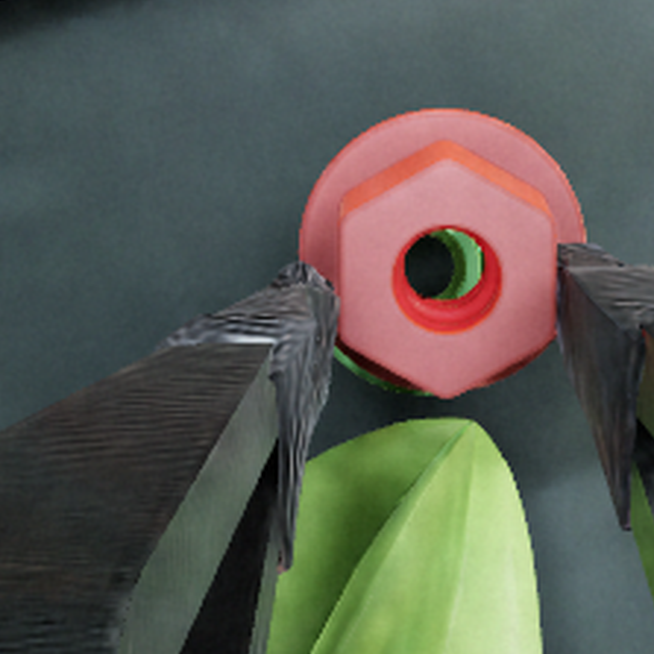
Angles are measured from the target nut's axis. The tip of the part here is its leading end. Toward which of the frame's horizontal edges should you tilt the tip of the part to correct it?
Toward the bottom edge
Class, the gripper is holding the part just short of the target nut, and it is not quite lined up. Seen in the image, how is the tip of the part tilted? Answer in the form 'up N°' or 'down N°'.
up 16°
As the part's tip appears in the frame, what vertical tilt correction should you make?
Tip tilted down
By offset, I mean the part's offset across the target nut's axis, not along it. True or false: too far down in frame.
False
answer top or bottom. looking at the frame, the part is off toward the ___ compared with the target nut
top
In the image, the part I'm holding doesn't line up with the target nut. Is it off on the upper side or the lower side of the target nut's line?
upper
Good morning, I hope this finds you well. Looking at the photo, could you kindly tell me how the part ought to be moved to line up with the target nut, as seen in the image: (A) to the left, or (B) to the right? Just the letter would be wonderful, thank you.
A
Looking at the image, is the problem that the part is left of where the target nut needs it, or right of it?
It's right of it.
